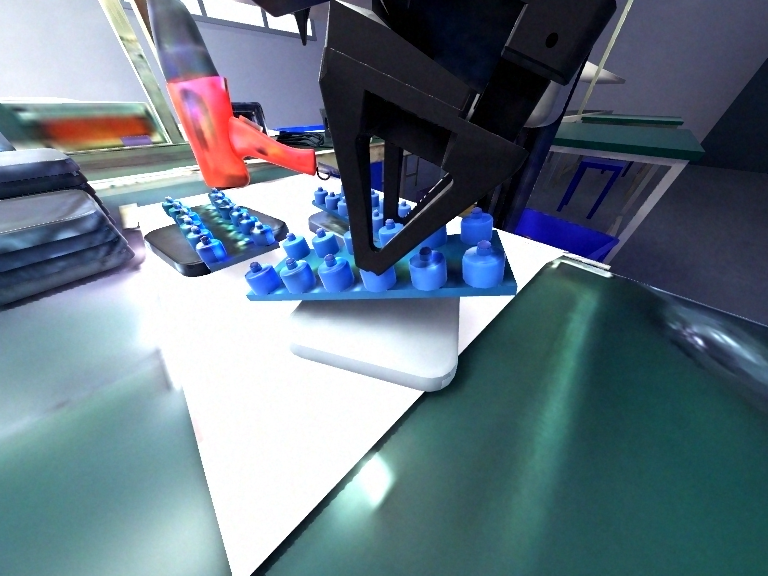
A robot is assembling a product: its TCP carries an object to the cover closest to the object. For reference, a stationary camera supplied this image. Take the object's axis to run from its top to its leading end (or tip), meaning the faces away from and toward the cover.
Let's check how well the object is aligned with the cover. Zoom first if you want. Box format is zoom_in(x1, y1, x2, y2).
zoom_in(120, 90, 540, 510)
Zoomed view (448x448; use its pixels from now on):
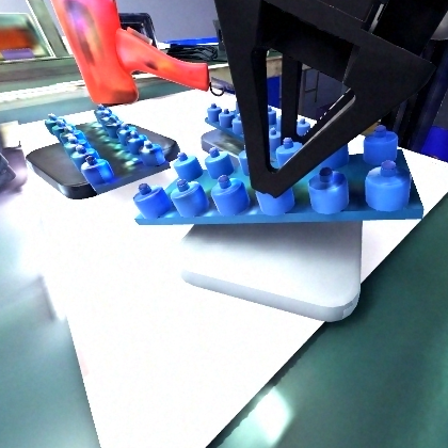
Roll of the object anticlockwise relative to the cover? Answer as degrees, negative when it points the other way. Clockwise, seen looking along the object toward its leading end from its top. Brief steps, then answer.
Across its leading end, its midline runs from (165, 198) to (410, 183)
Matched to the cover, that would run from (169, 195) to (411, 187)
So it's rolled about 3° anticlockwise
So: 3
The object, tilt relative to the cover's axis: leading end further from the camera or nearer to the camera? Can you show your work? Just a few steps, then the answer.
Leading end at (268, 192)
10 mm back along its center line: (264, 179)
If it were straight, that would be at (267, 179)
The difference has a component of 0.6 px further from the camera
At about 0.86 px/mm, that's 0.6 / 0.86 = 0.7 mm
Its top leans asin(0.7 / 10) = 4° that way, so its leading end points nearer to the camera
So: nearer
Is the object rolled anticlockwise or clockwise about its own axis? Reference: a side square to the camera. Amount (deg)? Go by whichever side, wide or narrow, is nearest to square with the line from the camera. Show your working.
Across its leading end, its midline runs from (165, 198) to (410, 183)
Square to the camera, that would run from (143, 229) to (388, 156)
So it's rolled about 24° clockwise
So: clockwise, 24°
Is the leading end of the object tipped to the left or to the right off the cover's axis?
right
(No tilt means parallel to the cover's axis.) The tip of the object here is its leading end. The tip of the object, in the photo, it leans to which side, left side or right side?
right
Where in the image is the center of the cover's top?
(280, 219)
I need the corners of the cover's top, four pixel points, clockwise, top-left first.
(239, 168), (364, 188), (359, 315), (160, 263)
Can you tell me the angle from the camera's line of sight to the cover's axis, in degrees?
48°
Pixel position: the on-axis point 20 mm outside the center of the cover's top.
(280, 197)
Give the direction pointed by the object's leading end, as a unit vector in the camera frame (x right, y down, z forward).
[0.22, 0.78, 0.58]
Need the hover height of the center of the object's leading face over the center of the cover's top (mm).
24.5 mm
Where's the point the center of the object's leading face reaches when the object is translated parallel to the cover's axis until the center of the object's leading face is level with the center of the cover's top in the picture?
(268, 219)
